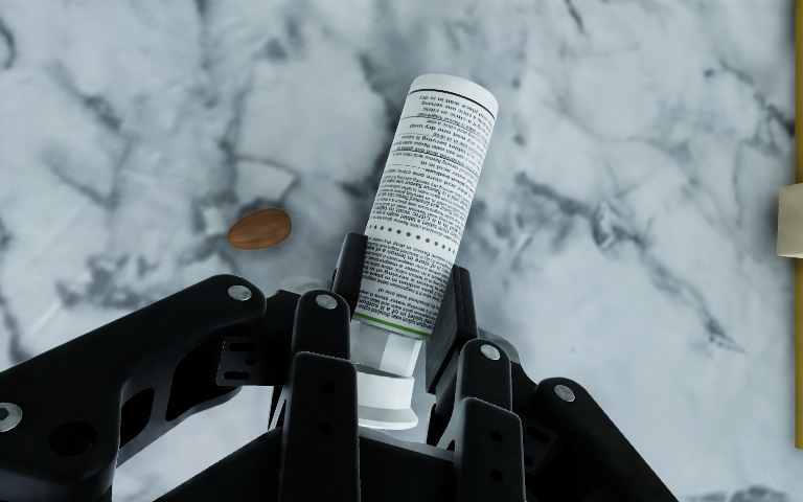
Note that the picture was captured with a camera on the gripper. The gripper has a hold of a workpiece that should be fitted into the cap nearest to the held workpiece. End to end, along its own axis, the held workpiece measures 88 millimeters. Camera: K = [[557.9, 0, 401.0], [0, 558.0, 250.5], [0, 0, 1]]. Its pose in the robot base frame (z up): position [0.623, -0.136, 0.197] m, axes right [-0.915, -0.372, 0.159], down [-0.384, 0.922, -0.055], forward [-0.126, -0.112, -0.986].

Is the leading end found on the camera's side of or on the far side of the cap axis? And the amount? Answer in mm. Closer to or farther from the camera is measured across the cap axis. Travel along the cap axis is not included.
Can't tell exactly from this view: somewhere between 10 mm to the camera's side and 4 mm to the far side. I'd look again from closer, or from another side.

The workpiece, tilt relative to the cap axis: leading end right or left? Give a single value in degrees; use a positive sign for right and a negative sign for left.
-6

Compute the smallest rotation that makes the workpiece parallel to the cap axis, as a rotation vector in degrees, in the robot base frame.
[2, 0, 6]

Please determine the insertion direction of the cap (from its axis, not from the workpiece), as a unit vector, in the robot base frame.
[-0.19, 0.98, 0.04]

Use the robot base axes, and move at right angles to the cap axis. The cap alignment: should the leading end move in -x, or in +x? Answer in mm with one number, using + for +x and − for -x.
2
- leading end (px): (374, 364)
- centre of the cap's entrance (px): (367, 369)
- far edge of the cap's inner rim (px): (368, 365)
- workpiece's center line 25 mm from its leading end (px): (398, 284)
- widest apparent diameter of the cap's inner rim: 83 px
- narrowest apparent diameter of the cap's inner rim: 8 px
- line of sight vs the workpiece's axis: 84°
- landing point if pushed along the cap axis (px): (373, 370)
